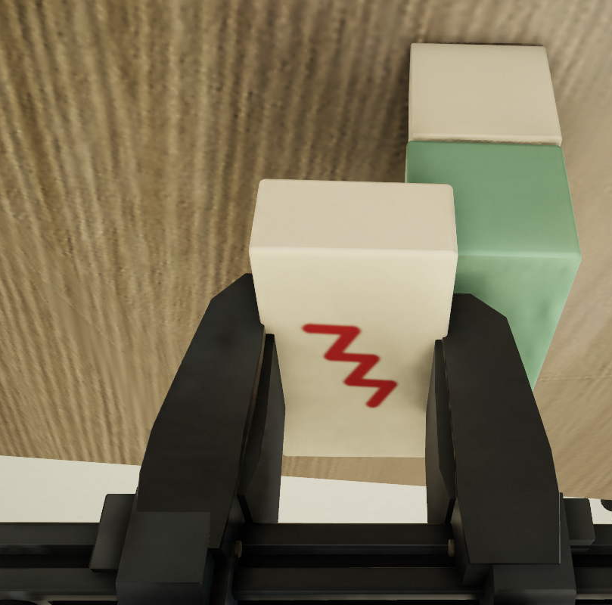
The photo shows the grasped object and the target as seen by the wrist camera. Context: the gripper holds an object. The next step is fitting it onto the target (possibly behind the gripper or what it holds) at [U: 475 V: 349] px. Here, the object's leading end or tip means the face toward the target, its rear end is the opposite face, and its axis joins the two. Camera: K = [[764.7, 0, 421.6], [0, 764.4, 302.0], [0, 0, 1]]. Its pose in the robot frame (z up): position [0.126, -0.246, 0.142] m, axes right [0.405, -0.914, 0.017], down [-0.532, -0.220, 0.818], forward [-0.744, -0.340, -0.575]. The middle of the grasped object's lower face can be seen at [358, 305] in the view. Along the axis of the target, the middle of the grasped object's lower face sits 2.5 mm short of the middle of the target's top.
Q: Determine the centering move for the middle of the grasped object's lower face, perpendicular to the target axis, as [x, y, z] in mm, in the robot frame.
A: [-9.3, -28.6, 0.0]
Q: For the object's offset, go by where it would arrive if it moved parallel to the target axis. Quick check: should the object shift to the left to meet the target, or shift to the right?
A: It should shift to the right.
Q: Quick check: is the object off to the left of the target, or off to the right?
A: It's off to the left.
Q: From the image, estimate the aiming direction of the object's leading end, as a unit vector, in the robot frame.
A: [-0.07, -0.02, -1.00]
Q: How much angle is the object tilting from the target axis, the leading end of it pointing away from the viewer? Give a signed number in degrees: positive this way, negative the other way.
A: 4
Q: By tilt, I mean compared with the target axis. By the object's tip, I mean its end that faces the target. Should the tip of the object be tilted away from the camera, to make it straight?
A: No
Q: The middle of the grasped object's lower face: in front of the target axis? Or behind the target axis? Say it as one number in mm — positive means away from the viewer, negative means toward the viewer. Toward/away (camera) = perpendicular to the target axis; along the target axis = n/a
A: -20
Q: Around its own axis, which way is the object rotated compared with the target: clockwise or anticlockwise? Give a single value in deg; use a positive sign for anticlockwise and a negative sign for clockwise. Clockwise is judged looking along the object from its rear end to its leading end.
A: 0
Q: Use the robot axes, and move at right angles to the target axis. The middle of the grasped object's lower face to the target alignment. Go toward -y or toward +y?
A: -y
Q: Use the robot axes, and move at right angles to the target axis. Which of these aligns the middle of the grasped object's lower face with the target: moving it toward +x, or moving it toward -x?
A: -x
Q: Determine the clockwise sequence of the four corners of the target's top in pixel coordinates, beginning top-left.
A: [405, 253], [585, 257], [525, 418], [395, 417]
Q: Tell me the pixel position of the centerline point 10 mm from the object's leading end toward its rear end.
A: [357, 350]
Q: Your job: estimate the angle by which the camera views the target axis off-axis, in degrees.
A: 59°
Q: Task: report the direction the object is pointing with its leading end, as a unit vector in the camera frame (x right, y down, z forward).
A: [-0.03, -0.78, 0.63]
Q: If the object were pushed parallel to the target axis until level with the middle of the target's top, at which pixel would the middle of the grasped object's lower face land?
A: [359, 293]
